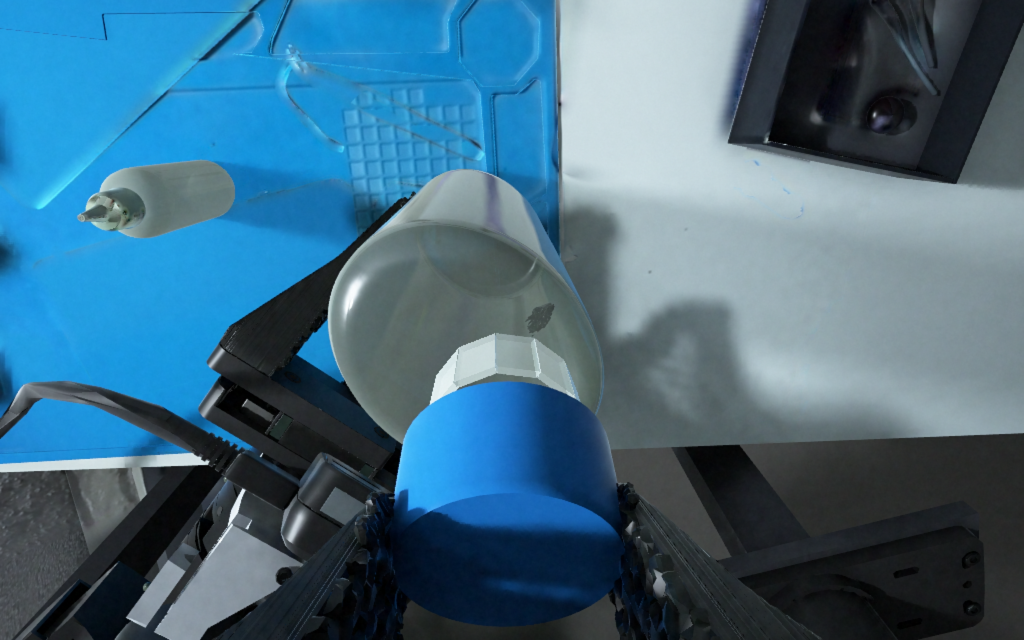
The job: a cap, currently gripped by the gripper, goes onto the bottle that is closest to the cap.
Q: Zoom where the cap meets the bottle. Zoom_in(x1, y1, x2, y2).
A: zoom_in(320, 260, 680, 620)
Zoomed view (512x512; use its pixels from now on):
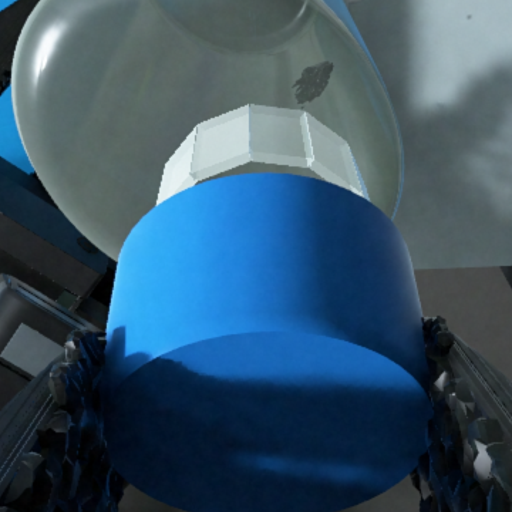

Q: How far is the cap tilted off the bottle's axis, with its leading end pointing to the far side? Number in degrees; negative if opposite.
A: -17

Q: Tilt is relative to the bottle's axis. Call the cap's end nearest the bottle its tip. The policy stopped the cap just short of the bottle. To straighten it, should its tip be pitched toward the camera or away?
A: Its tip should be pitched away from the camera.
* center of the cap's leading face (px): [264, 283]
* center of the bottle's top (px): [265, 260]
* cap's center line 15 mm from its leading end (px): [267, 385]
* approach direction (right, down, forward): [-0.03, -0.32, 0.95]
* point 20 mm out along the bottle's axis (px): [268, 353]
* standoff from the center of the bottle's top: 6.2 mm
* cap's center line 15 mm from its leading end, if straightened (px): [267, 357]
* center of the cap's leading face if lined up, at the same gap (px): [266, 285]
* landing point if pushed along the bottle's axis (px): [263, 258]
